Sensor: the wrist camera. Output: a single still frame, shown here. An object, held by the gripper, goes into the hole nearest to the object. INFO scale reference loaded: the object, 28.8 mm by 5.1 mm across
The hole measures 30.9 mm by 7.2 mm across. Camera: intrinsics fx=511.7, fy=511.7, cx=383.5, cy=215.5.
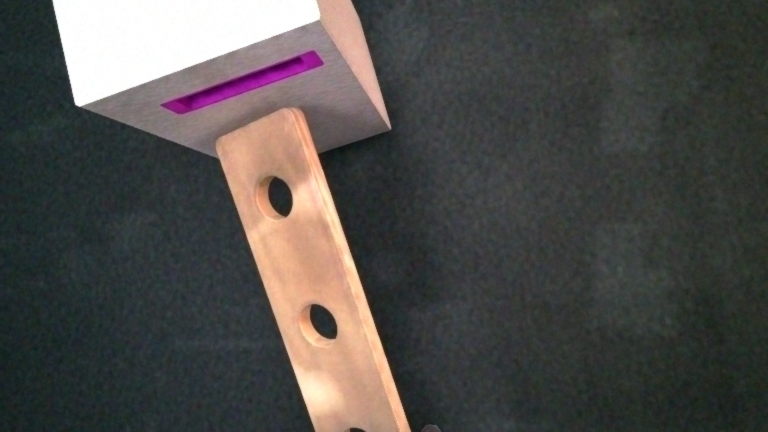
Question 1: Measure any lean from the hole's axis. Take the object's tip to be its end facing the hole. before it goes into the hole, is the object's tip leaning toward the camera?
yes

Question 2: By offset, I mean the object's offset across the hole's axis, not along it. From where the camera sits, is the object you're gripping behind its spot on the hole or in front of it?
Behind

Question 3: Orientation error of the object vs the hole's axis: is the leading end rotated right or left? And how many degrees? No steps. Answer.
Left, 4 degrees

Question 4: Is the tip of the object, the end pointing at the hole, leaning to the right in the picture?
No

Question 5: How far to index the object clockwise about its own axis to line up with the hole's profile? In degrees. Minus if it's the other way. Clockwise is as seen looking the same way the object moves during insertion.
21

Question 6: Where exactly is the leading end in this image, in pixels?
(255, 122)

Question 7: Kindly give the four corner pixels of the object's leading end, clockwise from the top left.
(213, 140), (287, 104), (299, 104), (226, 138)

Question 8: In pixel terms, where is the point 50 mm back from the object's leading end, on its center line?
(315, 296)

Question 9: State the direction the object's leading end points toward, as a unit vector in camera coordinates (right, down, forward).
[-0.32, -0.95, -0.06]

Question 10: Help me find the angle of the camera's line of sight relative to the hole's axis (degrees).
66 degrees

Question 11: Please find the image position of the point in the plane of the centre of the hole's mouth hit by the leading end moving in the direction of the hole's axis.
(252, 114)

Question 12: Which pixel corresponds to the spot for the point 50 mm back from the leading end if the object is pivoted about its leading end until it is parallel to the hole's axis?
(302, 303)
